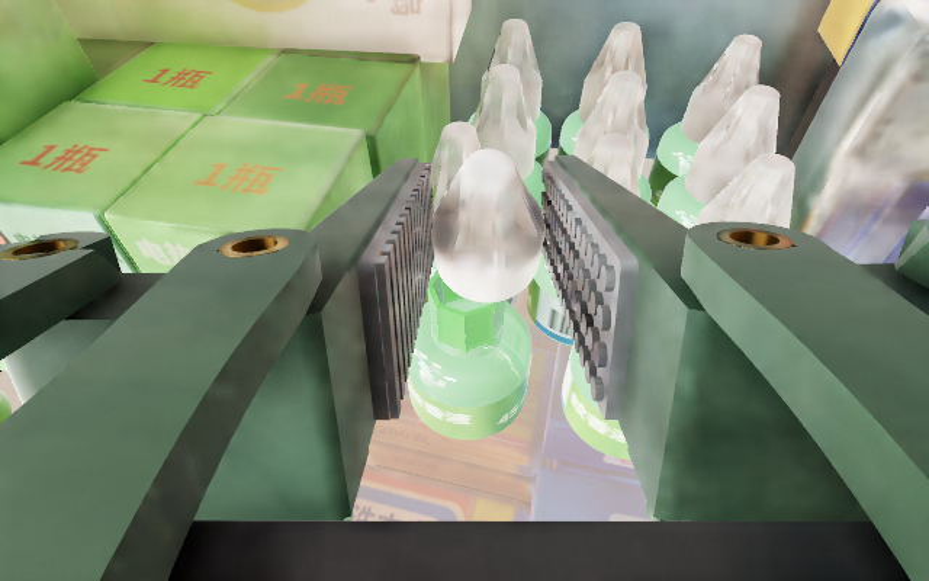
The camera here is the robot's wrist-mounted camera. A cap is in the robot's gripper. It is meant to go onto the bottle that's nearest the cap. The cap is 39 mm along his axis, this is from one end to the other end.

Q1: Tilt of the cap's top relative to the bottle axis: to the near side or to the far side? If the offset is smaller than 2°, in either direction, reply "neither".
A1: near side
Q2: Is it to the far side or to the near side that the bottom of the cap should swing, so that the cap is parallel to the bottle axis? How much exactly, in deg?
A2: 23.0° to the near side
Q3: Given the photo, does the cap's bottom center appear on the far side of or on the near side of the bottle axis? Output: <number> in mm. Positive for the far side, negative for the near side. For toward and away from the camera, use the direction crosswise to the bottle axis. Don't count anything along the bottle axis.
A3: 0.6
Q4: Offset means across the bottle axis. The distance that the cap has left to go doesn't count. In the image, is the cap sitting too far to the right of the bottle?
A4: Yes
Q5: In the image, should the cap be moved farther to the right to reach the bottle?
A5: No
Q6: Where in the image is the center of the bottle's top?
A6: (466, 285)
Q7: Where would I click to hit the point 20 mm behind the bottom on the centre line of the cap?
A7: (487, 216)
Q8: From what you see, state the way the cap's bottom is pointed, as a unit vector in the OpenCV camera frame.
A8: [0.04, 0.33, 0.94]
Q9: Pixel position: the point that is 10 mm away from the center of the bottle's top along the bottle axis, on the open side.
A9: (466, 259)
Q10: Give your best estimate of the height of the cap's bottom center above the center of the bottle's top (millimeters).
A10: 11.9
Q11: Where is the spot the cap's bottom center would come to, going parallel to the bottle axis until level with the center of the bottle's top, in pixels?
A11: (486, 284)
